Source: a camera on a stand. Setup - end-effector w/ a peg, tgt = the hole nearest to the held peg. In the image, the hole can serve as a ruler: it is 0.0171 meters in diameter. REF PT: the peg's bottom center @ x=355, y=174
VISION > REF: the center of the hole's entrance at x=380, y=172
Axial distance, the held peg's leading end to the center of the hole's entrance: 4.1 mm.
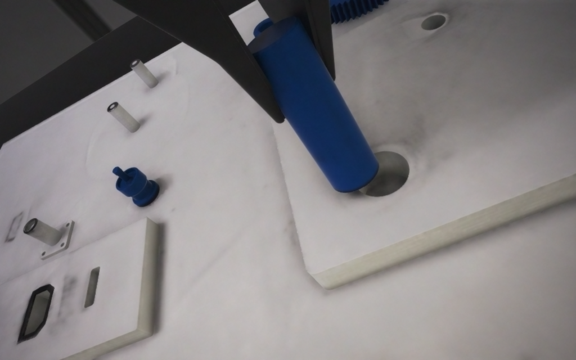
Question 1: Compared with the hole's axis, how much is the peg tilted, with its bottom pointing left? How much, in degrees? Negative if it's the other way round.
-4.6
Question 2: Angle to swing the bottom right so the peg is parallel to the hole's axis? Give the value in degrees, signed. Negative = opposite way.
-4.6
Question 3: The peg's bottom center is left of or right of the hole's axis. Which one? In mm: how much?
left, 7.3 mm
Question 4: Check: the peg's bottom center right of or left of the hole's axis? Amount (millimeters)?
left, 7.3 mm
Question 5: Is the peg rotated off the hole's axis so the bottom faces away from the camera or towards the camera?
towards
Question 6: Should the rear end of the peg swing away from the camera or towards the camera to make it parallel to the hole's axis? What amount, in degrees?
towards, 13.0 degrees
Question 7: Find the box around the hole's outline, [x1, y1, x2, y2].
[353, 151, 408, 196]
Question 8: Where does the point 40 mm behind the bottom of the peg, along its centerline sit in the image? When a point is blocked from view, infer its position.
x=289, y=66
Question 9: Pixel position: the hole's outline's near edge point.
x=390, y=193
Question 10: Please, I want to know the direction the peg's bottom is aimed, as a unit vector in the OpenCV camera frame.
[0.51, 0.67, 0.53]
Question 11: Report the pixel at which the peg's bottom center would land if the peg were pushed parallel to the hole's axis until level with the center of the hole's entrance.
x=358, y=181
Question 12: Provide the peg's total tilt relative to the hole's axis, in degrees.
13.8 degrees
